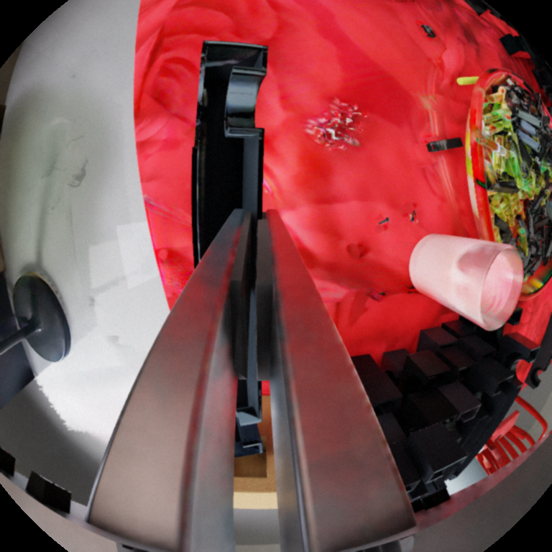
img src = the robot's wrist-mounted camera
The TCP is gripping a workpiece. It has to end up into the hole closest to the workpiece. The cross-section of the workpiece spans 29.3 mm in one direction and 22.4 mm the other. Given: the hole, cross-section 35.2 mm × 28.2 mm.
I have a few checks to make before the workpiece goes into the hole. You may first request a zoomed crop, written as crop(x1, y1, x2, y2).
crop(170, 410, 270, 510)
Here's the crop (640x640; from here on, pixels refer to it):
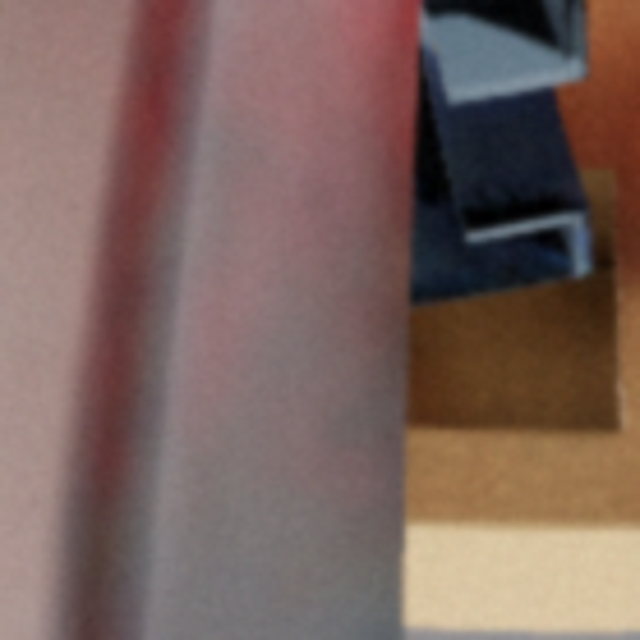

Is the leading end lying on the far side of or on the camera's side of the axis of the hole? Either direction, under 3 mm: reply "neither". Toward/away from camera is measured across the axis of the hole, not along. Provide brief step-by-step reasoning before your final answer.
Leading end at (444, 180), hole at (479, 292)
Gap along the axis ≈ 12.0 mm
Pushed straight in, it lands at (453, 243)
Its miss has a component of 50.1 px away from the camera
Scale that way ≈ 7.33 px/mm
Offset = 50.1 / 7.33 = 6.8 mm
Answer: far side

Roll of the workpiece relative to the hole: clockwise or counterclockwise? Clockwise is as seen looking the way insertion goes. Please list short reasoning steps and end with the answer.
Across its leading end, its midline runs from (335, 197) to (553, 161)
Matched to the hole, that would run from (334, 175) to (556, 183)
So it's rolled about 15° counterclockwise
Answer: counterclockwise

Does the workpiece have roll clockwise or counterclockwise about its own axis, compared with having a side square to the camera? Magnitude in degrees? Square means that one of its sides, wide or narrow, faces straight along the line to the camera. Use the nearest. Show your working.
Across its leading end, its midline runs from (335, 197) to (553, 161)
Square to the camera, that would run from (333, 189) to (555, 168)
So it's rolled about 5° counterclockwise
Answer: 5° counterclockwise

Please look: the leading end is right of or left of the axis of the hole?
left

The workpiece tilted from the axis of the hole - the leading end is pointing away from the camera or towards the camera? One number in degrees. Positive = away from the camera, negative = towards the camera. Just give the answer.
4

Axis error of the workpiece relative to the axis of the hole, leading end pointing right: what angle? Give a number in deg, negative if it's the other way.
0
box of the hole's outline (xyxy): [324, 162, 623, 431]
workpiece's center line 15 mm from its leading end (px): (433, 99)
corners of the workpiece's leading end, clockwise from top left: (314, 89), (519, 57), (592, 274), (360, 316)
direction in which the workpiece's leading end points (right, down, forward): [-0.03, 0.95, 0.31]
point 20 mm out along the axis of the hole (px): (466, 184)
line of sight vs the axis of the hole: 33°
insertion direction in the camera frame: [-0.02, 0.97, 0.24]
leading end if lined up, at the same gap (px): (472, 230)
